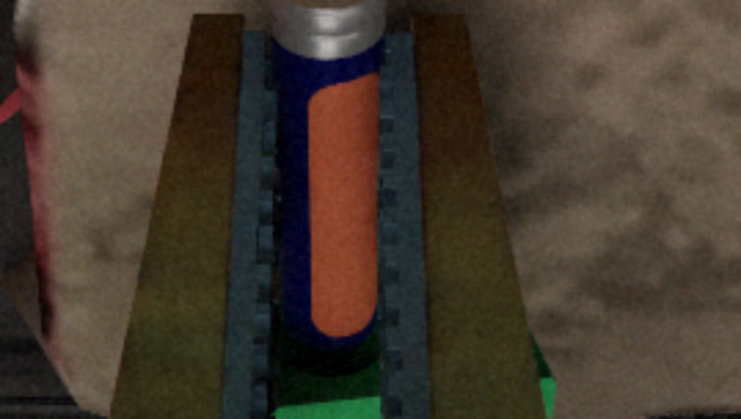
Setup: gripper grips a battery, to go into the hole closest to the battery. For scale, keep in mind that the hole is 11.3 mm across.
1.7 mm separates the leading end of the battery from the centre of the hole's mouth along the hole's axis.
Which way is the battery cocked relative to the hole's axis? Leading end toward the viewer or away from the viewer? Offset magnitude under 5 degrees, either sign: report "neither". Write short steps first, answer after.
If it were straight, the battery would be seen about 52° from end-on
It's seen about 42° from end-on
Its rear end leans 52 - 42 = 10° toward the viewer, so its leading end points away from the viewer
Answer: Away
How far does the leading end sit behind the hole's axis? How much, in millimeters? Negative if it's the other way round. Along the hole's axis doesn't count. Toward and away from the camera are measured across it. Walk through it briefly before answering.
Leading end at (330, 316), hole at (328, 341)
Gap along the axis ≈ 1.7 mm
Pushed straight in, it lands at (329, 329)
Its miss has a component of 12.3 px away from the viewer
Scale that way ≈ 6.07 px/mm
Offset = 12.3 / 6.07 = 2.0 mm
Answer: 2.0
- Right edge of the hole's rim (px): (383, 343)
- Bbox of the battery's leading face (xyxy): [280, 280, 379, 354]
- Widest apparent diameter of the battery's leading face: 100 px
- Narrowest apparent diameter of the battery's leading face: 73 px
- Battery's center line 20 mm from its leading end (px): (328, 175)
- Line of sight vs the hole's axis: 51 degrees
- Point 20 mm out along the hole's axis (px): (332, 180)
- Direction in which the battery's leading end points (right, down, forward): [0.06, 0.73, 0.68]
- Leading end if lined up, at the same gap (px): (328, 328)
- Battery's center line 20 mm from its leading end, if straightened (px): (334, 154)
